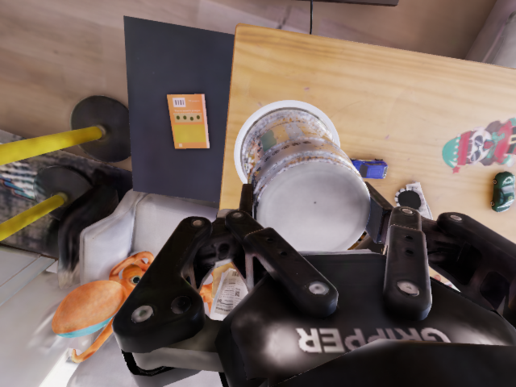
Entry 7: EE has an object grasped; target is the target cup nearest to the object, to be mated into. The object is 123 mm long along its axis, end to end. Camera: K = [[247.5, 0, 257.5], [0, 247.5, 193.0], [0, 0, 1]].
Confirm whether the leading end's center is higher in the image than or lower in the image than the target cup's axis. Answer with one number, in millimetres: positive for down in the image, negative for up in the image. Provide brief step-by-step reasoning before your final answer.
Leading end at (287, 156), target cup at (287, 156)
Gap along the axis ≈ 20.7 mm
Pushed straight in, it lands at (285, 151)
Its miss has a component of 4.9 px up in the image
Scale that way ≈ 0.9 px/mm
Offset = 4.9 / 0.9 = 5.4 mm
Final answer: -5.4
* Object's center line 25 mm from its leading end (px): (290, 164)
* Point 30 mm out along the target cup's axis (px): (290, 164)
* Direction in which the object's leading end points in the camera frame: [0.00, -0.41, 0.91]
